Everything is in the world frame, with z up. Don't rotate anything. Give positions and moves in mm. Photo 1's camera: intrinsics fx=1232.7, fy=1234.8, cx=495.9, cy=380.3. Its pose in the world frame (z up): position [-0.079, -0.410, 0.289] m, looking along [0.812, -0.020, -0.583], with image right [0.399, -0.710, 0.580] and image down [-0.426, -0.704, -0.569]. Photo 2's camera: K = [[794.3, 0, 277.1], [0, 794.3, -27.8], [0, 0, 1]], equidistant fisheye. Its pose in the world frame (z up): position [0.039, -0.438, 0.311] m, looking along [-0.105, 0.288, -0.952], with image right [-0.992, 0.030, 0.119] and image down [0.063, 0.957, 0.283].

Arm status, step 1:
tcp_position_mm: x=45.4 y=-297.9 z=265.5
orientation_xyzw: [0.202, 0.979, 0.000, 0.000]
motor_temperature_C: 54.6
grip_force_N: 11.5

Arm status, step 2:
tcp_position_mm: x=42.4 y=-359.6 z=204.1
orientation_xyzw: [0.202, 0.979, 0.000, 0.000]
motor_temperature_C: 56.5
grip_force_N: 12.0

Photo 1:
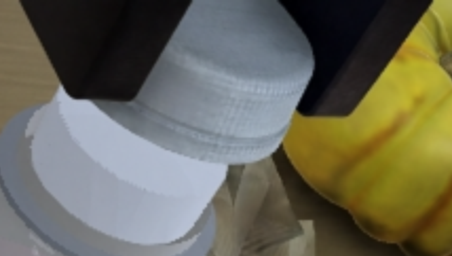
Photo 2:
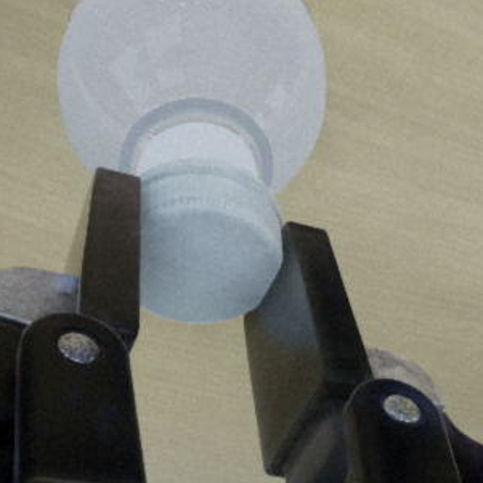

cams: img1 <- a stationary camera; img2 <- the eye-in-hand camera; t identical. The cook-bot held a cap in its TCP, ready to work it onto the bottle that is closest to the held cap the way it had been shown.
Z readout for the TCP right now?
204.1 mm

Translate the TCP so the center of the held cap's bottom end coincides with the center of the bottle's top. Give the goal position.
x=42.2 y=-359.4 z=196.6

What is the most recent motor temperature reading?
56.5 C
